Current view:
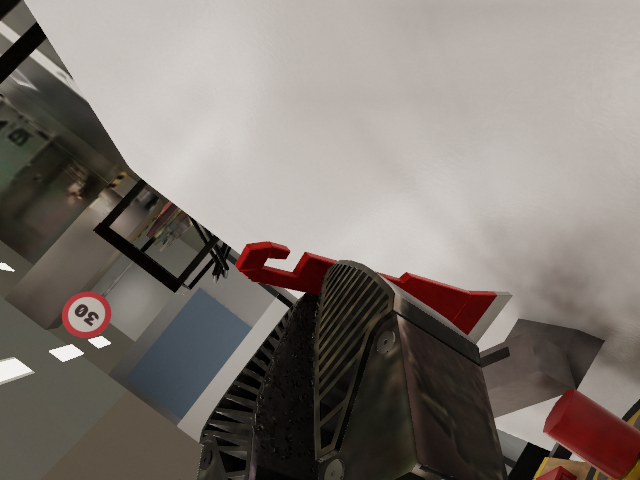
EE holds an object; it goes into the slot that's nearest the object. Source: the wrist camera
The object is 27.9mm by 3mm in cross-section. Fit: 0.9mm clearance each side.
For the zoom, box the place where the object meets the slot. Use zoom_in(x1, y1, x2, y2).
zoom_in(370, 200, 610, 440)
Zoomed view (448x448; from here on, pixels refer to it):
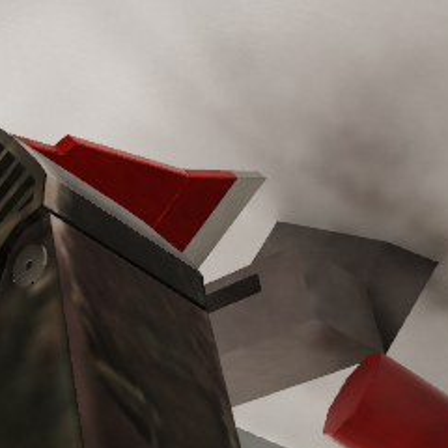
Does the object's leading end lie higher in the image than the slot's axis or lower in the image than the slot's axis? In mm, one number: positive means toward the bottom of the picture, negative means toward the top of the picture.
-19.9
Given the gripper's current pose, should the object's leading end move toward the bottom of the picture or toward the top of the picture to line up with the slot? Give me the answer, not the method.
down
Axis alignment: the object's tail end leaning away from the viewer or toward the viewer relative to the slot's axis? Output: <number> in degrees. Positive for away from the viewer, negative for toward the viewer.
-15.6
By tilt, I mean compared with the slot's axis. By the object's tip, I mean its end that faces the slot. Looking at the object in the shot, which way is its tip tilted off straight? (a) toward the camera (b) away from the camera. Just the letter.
b
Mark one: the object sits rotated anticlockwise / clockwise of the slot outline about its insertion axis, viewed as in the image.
anticlockwise
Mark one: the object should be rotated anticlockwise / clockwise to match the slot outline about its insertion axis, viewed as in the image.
clockwise
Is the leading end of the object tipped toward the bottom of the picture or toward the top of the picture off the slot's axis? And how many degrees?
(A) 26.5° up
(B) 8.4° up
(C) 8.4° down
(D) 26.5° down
B
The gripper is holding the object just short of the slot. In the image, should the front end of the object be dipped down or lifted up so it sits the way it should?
down
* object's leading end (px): [227, 220]
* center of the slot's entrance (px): [207, 304]
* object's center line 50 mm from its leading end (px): [111, 192]
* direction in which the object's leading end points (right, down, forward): [0.70, 0.22, 0.68]
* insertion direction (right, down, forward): [0.78, 0.42, 0.46]
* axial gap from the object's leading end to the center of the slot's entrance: 2.7 mm
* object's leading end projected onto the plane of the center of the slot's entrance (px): [234, 224]
